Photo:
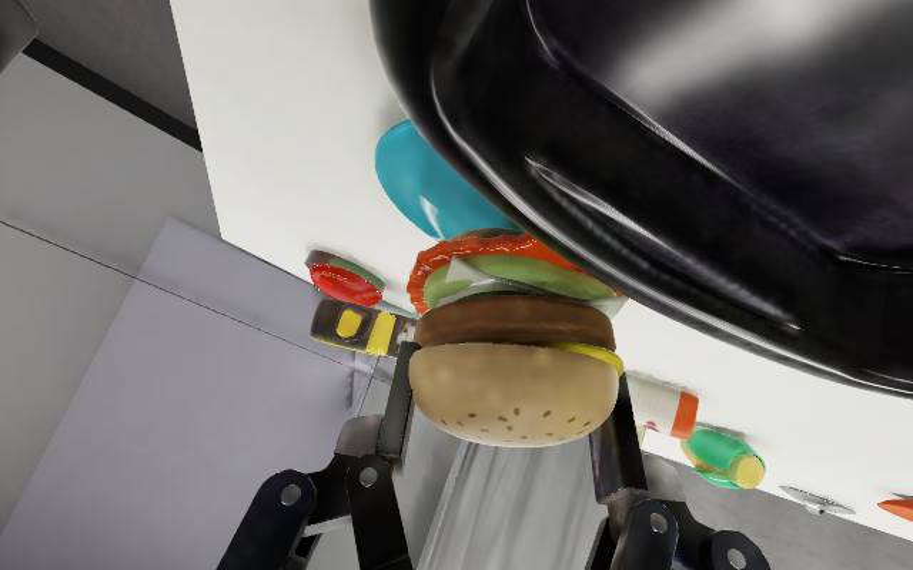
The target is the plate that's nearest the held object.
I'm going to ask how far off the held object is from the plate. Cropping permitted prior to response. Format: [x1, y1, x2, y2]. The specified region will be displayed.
[280, 0, 790, 510]
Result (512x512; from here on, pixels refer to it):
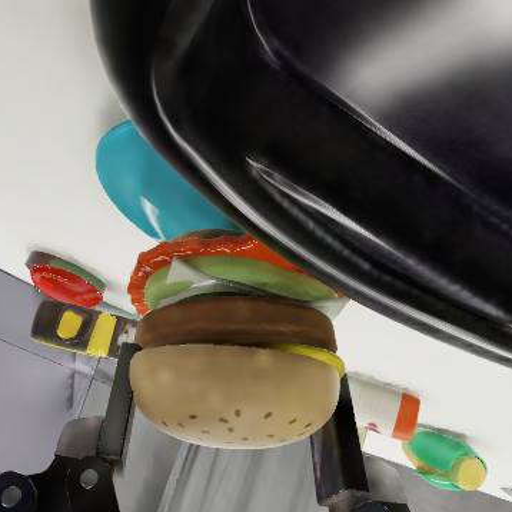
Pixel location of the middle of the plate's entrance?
x=223, y=224
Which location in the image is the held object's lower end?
x=218, y=259
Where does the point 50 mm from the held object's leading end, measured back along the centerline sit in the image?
x=214, y=393
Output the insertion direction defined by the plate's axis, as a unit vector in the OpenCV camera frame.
[0.38, -0.88, 0.27]
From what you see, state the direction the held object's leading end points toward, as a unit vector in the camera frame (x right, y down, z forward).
[0.07, -0.90, 0.43]
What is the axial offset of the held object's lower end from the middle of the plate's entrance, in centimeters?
0.8 cm
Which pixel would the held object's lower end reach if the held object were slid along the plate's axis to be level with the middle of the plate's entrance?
x=225, y=241
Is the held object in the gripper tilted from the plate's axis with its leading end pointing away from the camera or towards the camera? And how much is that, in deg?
Away, 10°
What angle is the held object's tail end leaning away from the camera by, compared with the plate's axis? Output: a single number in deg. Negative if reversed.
-10
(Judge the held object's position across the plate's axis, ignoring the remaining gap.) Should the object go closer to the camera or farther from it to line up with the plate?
Closer
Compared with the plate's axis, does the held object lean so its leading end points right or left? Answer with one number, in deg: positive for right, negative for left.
-18
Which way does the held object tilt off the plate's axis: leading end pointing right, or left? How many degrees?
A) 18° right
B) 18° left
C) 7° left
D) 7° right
B
